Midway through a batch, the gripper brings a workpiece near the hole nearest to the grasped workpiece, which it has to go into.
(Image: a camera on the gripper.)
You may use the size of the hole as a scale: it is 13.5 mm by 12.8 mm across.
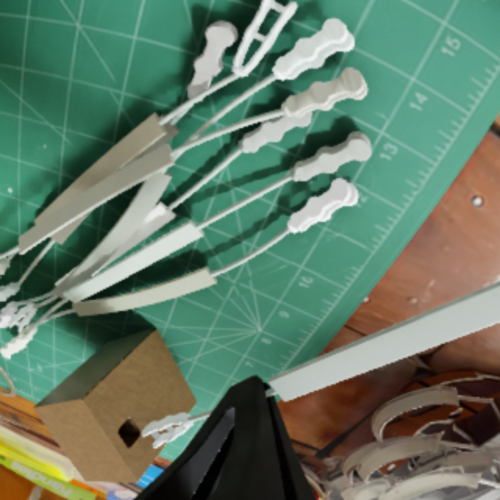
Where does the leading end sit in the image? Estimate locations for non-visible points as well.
(150, 436)
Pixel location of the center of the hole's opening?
(129, 432)
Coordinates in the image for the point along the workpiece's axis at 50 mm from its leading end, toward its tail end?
(215, 411)
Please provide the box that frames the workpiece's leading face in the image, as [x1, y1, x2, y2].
[138, 422, 162, 449]
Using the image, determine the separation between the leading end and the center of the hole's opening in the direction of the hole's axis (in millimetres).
23.9 mm
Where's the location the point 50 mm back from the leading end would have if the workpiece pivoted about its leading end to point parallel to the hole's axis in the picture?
(239, 427)
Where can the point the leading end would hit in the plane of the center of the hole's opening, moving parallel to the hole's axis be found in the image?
(117, 438)
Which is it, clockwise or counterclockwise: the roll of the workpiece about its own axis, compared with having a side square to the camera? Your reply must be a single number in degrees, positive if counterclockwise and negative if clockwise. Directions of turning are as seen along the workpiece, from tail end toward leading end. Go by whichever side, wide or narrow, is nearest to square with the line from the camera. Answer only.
+24
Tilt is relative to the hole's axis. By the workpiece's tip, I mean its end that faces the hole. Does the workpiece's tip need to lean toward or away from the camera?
It needs to lean toward the camera.
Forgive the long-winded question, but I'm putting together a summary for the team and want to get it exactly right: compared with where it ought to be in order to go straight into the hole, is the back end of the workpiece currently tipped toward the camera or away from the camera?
Toward
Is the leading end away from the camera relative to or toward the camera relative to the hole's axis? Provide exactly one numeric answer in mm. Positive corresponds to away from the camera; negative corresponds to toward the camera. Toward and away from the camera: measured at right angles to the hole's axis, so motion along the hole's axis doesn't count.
-8.9
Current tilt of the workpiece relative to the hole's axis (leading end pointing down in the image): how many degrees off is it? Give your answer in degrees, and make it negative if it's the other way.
+9
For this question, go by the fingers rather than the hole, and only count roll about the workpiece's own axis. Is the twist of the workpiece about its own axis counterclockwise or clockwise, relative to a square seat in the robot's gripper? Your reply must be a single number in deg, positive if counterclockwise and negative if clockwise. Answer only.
-18
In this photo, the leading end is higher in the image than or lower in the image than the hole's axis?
Lower
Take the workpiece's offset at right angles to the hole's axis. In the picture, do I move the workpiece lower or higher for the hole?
Move it higher in the picture.
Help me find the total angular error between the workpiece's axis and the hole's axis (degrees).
17 degrees
